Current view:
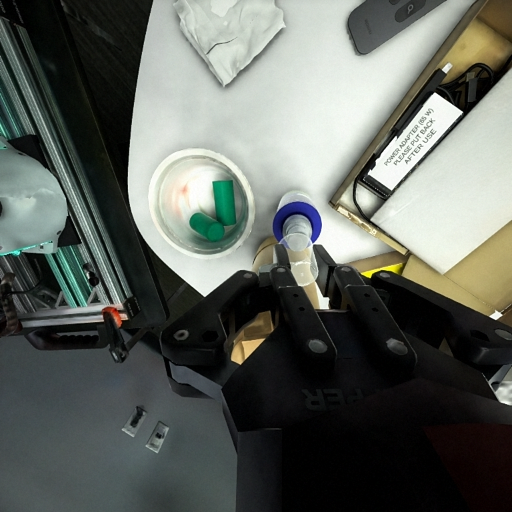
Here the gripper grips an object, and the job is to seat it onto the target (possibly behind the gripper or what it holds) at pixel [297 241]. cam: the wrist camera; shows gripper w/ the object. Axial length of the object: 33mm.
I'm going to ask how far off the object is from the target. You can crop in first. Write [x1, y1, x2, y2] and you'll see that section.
[240, 180, 340, 280]
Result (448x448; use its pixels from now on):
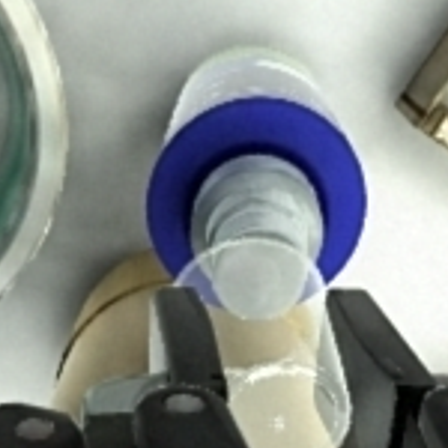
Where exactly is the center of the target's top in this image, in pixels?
(258, 277)
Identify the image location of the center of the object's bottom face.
(245, 307)
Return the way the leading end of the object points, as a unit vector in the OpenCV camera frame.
[-0.01, -0.54, 0.84]
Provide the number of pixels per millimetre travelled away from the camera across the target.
5.2
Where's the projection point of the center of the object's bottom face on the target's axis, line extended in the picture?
(260, 301)
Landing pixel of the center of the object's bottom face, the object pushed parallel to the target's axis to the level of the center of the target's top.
(245, 282)
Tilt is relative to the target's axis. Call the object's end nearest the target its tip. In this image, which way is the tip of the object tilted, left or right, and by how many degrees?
Left, 8 degrees
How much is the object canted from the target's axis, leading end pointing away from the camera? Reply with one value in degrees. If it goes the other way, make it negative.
-13
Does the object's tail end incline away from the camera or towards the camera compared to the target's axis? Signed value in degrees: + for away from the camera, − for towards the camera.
13
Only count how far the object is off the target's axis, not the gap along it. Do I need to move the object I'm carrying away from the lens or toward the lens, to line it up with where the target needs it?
I need to move it toward the lens.
